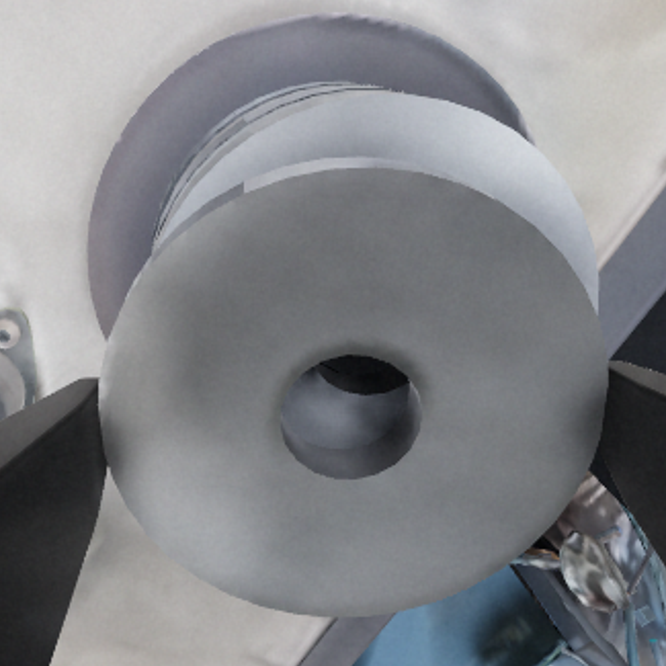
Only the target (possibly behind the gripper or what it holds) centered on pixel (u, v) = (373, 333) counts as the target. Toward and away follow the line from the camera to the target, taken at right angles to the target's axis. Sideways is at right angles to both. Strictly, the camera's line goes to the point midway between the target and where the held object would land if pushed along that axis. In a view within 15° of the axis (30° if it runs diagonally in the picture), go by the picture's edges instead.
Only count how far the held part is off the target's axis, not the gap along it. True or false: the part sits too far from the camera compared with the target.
True

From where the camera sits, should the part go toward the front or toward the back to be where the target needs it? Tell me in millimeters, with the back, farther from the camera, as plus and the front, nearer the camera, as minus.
-4 mm

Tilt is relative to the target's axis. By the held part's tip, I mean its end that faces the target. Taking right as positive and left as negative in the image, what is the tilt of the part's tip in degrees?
5°
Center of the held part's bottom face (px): (343, 392)
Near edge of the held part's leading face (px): (223, 191)
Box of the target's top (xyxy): [140, 94, 595, 528]
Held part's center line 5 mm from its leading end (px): (347, 408)
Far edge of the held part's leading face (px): (442, 558)
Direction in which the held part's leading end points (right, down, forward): [0.01, -0.33, 0.94]
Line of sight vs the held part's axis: 29°
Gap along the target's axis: 4 mm
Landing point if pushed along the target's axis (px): (337, 380)
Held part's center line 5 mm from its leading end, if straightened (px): (350, 407)
